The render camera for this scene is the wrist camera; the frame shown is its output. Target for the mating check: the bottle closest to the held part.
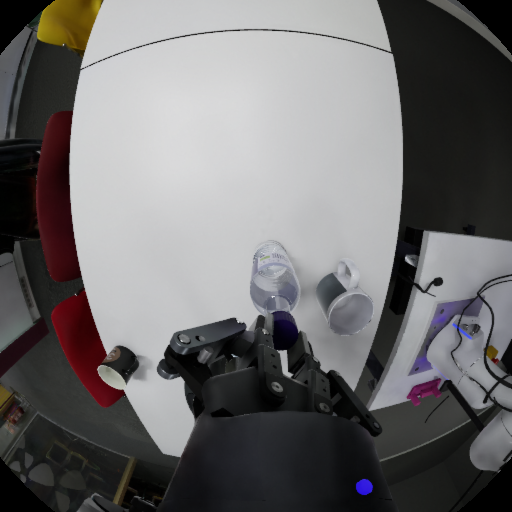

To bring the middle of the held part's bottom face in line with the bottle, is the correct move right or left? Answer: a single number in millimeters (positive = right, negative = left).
0.3
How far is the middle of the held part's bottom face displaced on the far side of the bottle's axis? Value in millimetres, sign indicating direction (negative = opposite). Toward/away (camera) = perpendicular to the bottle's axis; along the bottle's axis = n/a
-0.5
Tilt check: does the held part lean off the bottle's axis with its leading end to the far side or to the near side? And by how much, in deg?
far side, 13°
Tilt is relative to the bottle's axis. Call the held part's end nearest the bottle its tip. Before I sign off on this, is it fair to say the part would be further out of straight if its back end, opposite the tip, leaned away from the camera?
No
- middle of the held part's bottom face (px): [279, 325]
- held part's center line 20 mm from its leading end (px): [280, 333]
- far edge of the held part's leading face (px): [281, 339]
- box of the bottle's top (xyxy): [263, 294, 292, 319]
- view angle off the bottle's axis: 30°
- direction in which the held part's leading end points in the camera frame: [0.05, -0.07, 1.00]
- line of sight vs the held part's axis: 22°
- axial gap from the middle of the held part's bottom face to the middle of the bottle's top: 33.9 mm
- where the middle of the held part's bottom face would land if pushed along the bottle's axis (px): [277, 307]
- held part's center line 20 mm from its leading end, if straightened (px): [281, 338]
